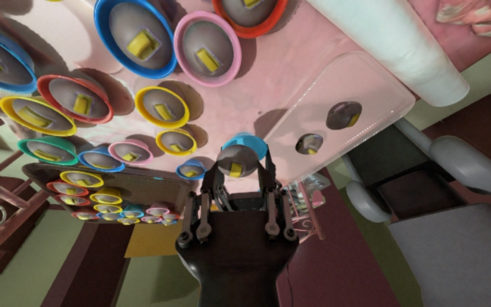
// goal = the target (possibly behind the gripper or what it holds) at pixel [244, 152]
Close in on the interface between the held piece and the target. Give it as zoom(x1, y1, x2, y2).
zoom(180, 90, 280, 190)
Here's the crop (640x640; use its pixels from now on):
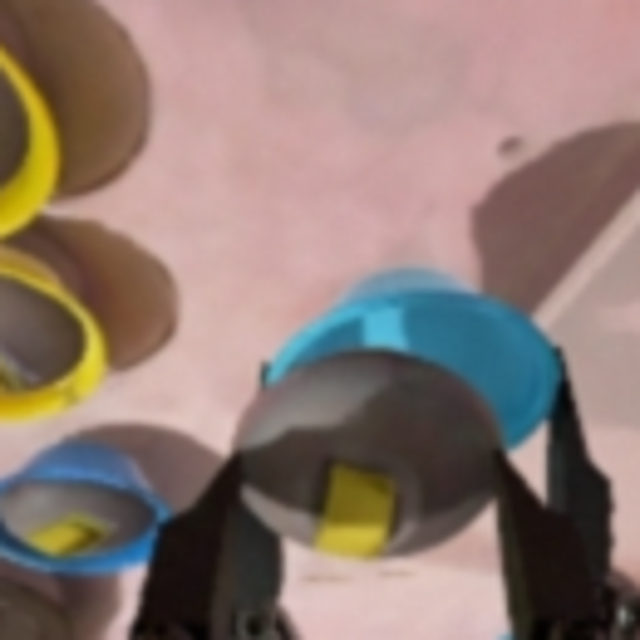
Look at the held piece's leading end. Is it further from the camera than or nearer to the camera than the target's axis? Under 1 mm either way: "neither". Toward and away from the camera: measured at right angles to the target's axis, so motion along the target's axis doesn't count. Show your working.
Leading end at [371, 413], target at [415, 400]
Gap along the axis ≈ 9.3 mm
Pushed straight in, it lands at [368, 384]
Its miss has a component of 20.9 px nearer to the camera
Scale that way ≈ 2.47 px/mm
Offset = 20.9 / 2.47 = 8.5 mm
Final answer: nearer
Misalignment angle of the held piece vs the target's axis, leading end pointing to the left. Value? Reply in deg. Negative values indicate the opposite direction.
-2
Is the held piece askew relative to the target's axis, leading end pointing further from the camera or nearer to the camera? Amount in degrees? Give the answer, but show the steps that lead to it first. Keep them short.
If it were straight, the held piece would be seen about 52° from end-on
It's seen about 39° from end-on
Its rear end leans 52 - 39 = 13° nearer to the camera, so its leading end points further from the camera
Final answer: 13° further
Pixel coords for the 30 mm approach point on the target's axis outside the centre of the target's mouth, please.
[426, 498]
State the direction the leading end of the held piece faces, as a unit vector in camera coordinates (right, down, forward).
[-0.04, -0.63, 0.78]
